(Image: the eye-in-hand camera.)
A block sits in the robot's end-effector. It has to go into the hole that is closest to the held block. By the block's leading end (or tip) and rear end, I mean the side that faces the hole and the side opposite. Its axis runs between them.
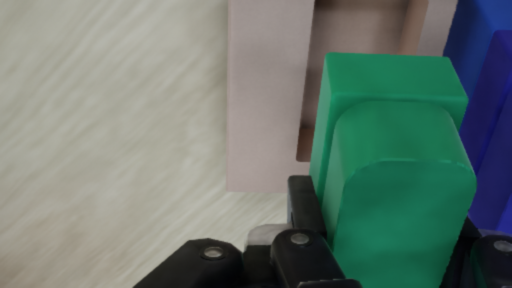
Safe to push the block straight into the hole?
Yes. It's lined up and straight, so push it straight in.

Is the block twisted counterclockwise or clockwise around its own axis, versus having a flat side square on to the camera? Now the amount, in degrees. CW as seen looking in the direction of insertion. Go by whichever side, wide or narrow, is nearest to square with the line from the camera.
18.1° clockwise
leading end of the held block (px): (367, 149)
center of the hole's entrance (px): (355, 89)
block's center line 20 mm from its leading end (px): (378, 200)
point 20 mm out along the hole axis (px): (364, 128)
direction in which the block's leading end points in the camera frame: [0.01, -0.64, 0.77]
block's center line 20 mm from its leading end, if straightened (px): (379, 201)
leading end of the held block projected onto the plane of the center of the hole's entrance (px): (354, 89)
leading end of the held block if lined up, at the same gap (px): (369, 150)
